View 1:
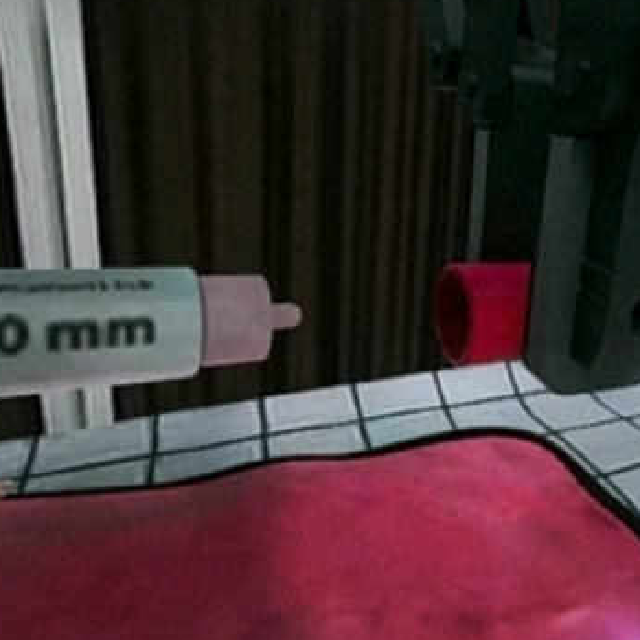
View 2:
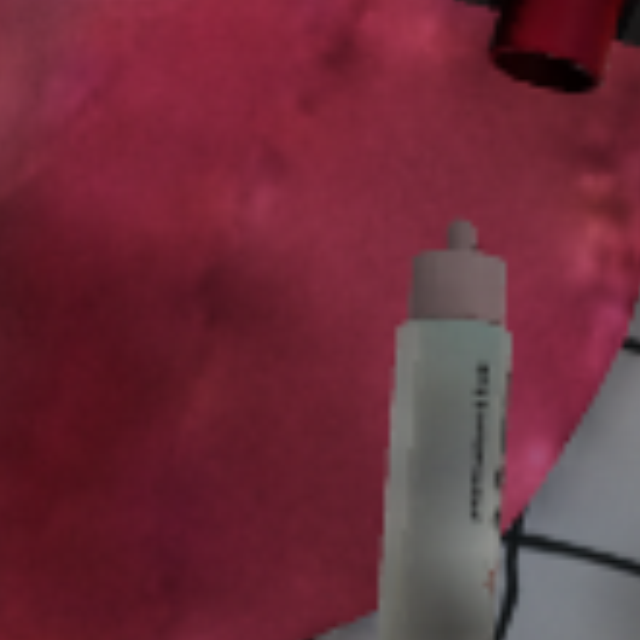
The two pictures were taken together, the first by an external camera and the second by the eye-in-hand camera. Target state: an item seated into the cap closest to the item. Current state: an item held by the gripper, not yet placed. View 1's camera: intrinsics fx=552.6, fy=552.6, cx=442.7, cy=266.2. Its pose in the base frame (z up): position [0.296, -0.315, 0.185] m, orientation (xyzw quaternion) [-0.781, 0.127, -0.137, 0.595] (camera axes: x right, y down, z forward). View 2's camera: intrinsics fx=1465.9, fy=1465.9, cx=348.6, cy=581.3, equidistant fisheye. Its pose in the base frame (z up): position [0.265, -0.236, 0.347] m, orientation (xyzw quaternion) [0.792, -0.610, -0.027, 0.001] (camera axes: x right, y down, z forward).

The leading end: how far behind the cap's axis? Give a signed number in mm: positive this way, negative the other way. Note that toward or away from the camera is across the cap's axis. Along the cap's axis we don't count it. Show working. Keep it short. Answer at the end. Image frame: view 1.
View 1: leading end at (300, 314), cap at (452, 315)
View 2: leading end at (461, 219), cap at (544, 71)
Let g be the gap along the axis, d the offset away from view 1's camera, and s the offset downward in view 1
s ≈ -1.9 mm
In view 1 it looks 23.3 mm out along the axis: 0.93 g + 0.37 d = 23.3
In view 2 it looks -5.8 mm across the axis (right is positive): -0.94 d + 0.34 s = -5.8
Solving: g = 22.9 mm, d = 5.5 mm
Answer: 5.5

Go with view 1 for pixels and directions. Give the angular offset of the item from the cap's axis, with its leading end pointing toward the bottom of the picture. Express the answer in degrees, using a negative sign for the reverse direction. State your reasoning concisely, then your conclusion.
Leading end at (300, 314)
30 mm back along its center line: (64, 329)
If it were straight, that would be at (71, 330)
The difference has a component of 1.5 px toward the top of the picture
At about 7.74 px/mm, that's 1.5 / 7.74 = 0.2 mm
Its tail end leans asin(0.2 / 30) = 0° that way
Answer: 0

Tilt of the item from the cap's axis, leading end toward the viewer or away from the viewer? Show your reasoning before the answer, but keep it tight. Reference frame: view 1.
If it were straight, the item would be seen about 83° from end-on
It's seen about 72° from end-on
Its tail end leans 83 - 72 = 11° toward the viewer, so its leading end points away from the viewer
Answer: away
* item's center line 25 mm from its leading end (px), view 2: (450, 403)
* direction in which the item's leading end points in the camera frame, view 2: [0.07, -1.00, 0.04]
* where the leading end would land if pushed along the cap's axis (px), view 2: (503, 61)
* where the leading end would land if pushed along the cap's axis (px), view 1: (439, 305)
